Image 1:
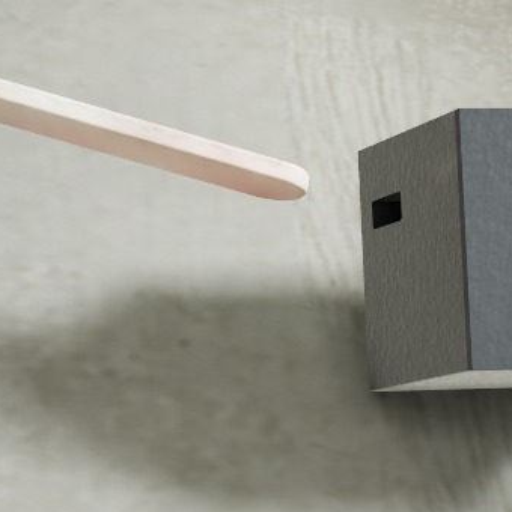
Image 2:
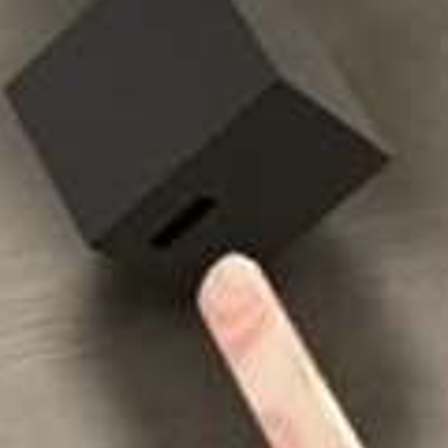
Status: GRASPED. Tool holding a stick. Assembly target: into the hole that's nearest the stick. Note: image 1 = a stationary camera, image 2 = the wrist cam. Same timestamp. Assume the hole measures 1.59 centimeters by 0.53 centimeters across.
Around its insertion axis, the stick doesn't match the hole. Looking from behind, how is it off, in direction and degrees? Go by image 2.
Counter-clockwise by 5.0°
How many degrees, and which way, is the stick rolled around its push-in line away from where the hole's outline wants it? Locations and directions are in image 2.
5.0° counterclockwise.
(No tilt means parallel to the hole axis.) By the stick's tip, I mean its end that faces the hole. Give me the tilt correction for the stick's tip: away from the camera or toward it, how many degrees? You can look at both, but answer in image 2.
Toward the camera, 15.6°
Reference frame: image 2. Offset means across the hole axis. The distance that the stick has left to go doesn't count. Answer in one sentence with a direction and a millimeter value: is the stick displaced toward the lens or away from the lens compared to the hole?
It is displaced 4.7 mm toward the lens.
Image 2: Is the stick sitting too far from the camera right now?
No
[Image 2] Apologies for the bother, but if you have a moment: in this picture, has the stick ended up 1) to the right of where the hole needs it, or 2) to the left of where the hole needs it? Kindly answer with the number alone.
1
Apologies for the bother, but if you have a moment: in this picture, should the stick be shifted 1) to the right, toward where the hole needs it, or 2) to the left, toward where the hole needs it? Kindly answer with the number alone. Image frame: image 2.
2
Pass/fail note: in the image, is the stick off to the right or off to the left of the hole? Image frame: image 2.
Off to the right
